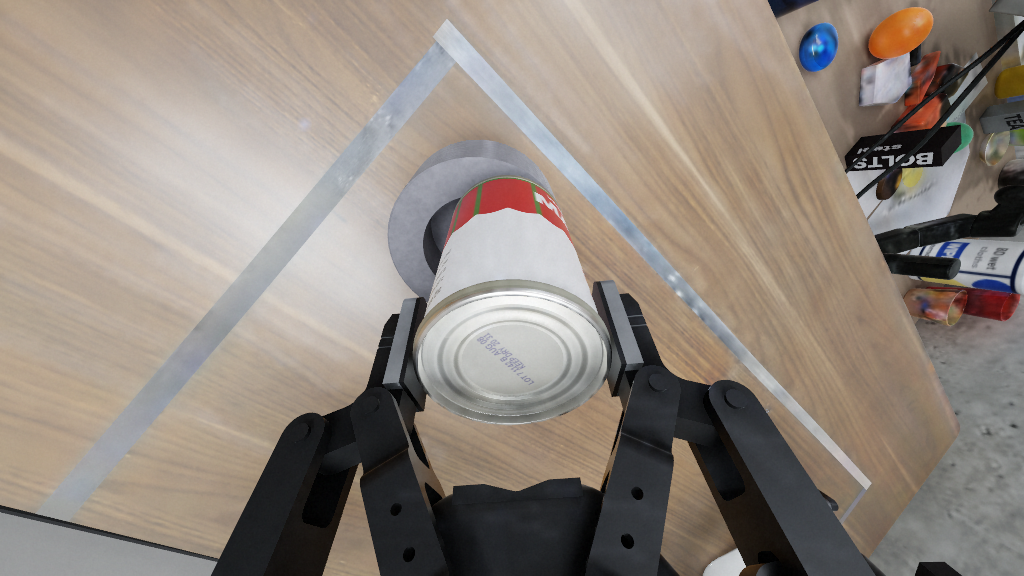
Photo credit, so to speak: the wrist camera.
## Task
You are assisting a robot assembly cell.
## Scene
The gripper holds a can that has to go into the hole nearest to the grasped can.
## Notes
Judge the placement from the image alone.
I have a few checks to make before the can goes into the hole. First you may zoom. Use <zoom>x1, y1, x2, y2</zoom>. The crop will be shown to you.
<zoom>350, 90, 700, 440</zoom>
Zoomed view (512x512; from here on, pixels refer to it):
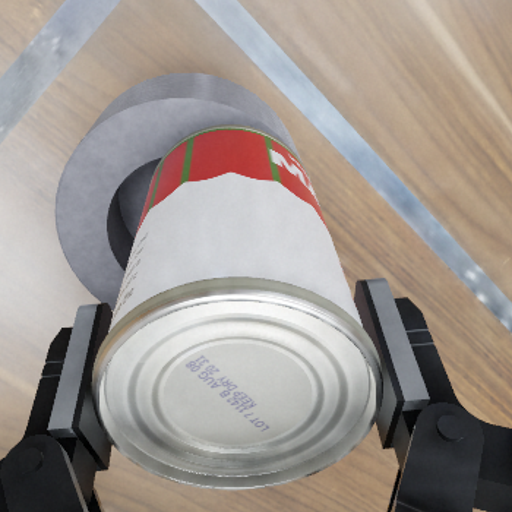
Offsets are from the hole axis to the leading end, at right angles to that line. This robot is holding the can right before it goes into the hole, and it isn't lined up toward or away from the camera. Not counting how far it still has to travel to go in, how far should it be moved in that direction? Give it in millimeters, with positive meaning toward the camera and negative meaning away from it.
-14.3 mm
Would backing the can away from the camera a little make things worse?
No
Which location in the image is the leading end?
(231, 207)
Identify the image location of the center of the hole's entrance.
(188, 234)
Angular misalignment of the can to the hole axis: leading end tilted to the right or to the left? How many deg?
Right, 0.6°
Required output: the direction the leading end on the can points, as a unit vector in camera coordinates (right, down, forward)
[-0.03, -0.59, 0.81]
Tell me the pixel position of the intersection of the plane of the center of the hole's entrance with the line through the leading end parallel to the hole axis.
(231, 204)
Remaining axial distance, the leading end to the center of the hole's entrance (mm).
3.3 mm
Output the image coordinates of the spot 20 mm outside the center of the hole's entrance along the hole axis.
(185, 259)
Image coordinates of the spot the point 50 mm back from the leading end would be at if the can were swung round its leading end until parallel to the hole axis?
(235, 276)
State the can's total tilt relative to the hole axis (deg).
1.8°
